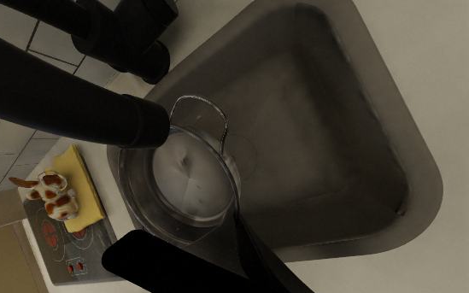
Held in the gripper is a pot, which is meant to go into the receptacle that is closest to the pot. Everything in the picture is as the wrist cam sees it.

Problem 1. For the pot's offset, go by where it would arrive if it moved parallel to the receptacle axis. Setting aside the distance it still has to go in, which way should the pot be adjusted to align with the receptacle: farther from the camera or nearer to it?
Nearer
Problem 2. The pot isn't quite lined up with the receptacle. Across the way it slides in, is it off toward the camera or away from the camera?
away
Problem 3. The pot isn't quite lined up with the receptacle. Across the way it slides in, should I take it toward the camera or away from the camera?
toward
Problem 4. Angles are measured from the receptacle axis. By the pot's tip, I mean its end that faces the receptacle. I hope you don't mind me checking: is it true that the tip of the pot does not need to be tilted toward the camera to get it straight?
Yes
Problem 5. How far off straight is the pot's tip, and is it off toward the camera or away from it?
5°, toward the camera
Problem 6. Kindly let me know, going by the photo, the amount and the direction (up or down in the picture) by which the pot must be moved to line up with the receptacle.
Up, 2.9 mm
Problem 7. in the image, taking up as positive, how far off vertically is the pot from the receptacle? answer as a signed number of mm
-2.9 mm
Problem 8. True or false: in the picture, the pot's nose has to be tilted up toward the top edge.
False
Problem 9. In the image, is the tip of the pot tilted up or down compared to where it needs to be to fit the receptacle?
up
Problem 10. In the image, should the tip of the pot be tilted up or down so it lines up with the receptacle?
down
